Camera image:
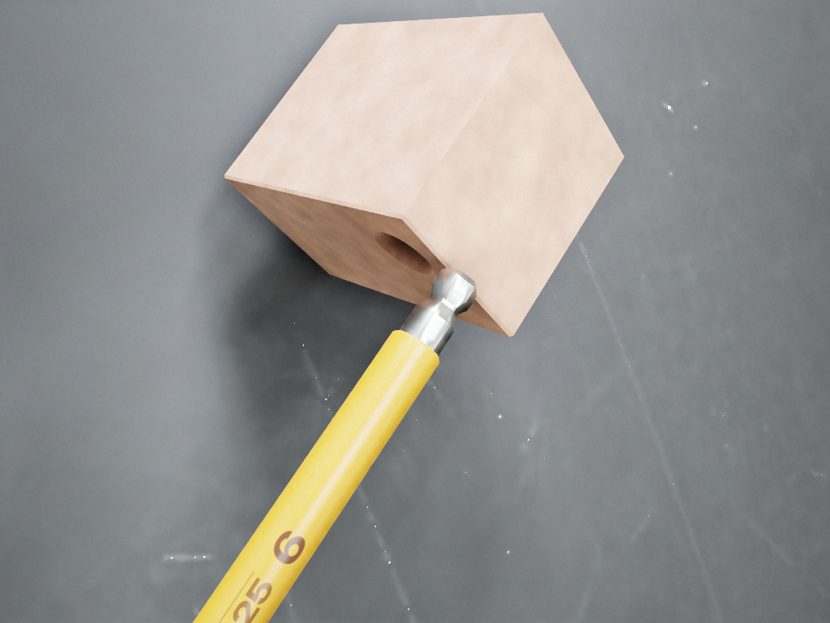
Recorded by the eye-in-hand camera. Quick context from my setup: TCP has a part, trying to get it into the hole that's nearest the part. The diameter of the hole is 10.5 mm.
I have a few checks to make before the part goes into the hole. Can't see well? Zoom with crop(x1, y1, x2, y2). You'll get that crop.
crop(240, 130, 610, 500)
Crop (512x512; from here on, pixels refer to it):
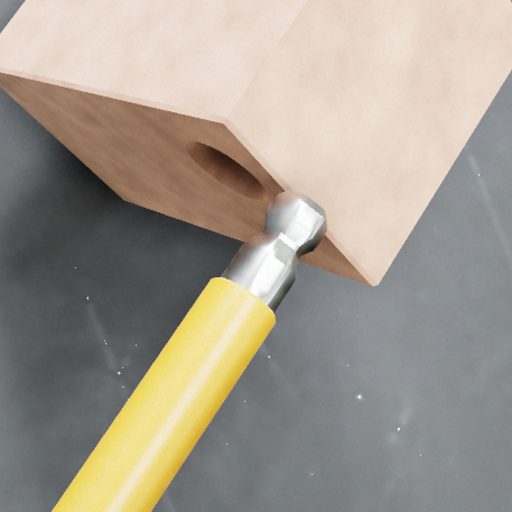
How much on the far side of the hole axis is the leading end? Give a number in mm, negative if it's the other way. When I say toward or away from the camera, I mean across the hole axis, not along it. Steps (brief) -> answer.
Leading end at [308, 204], hole at [226, 171]
Gap along the axis ≈ 0.7 mm
Pushed straight in, it lands at [311, 199]
Its miss has a component of 24.0 px nearer to the camera
Scale that way ≈ 2.67 px/mm
Offset = 24.0 / 2.67 = 9.0 mm
So: -9.0
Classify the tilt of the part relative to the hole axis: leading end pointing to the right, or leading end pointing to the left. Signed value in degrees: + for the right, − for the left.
1
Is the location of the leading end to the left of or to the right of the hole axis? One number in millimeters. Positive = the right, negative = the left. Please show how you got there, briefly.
Leading end at [308, 204], hole at [226, 171]
Gap along the axis ≈ 0.7 mm
Pushed straight in, it lands at [311, 199]
Its miss has a component of 86.6 px to the right
Scale that way ≈ 9.58 px/mm
Offset = 86.6 / 9.58 = 9.0 mm
So: 9.0
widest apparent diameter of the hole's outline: 97 px
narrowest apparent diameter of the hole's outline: 26 px
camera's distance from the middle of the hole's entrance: 11.9 cm
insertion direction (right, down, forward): [0.54, -0.81, 0.22]
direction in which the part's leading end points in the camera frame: [0.55, -0.80, 0.25]
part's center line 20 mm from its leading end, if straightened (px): [199, 372]
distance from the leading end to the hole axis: 12.7 mm
